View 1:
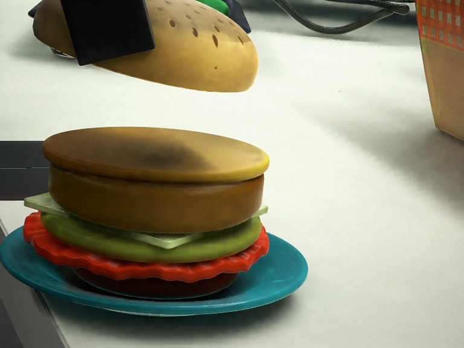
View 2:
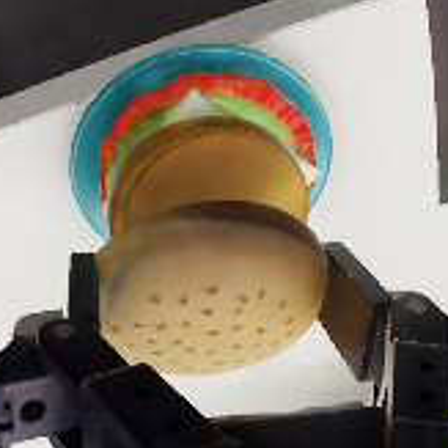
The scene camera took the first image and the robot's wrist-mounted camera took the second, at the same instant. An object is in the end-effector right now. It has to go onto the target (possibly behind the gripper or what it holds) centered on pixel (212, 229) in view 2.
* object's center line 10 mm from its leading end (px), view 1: [151, 29]
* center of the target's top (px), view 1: [157, 147]
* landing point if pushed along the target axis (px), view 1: [137, 151]
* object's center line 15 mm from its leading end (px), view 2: [211, 324]
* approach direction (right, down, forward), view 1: [-0.08, 0.97, 0.25]

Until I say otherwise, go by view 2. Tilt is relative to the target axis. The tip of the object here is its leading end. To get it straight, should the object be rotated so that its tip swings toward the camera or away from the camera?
Away from the camera

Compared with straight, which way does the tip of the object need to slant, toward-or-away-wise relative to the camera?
Away from the camera
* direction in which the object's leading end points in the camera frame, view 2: [-0.02, -0.73, 0.69]
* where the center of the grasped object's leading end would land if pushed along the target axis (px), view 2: [192, 216]
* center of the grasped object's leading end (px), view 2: [204, 279]

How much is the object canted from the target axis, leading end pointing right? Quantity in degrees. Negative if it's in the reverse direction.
2

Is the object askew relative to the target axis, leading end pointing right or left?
right
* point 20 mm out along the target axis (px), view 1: [161, 84]

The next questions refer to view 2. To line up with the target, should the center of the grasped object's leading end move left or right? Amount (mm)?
right, 5.6 mm

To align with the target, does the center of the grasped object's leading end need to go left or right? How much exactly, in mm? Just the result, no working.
right, 5.6 mm

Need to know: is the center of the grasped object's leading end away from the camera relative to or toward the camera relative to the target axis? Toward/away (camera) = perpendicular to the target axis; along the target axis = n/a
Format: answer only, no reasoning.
toward

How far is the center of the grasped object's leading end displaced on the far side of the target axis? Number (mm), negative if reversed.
-7.1
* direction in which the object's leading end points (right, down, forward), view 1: [-0.26, 0.94, 0.23]
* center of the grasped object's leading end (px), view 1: [143, 61]
